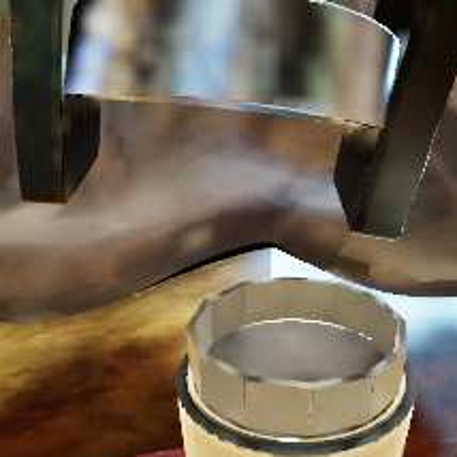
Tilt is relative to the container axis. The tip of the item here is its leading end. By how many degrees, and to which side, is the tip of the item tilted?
8.2° to the left

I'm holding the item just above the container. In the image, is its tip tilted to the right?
No

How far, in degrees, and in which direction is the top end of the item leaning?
8.2° to the right

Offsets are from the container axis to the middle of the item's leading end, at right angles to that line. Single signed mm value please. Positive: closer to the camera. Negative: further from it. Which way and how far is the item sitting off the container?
3

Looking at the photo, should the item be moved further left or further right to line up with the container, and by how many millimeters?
Further right, 11 mm

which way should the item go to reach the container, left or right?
right

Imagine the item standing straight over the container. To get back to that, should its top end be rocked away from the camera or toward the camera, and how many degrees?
Toward the camera, 7.8 degrees.

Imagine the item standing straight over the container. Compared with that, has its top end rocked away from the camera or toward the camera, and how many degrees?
Away from the camera, 7.8 degrees.

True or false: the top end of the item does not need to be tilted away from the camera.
True
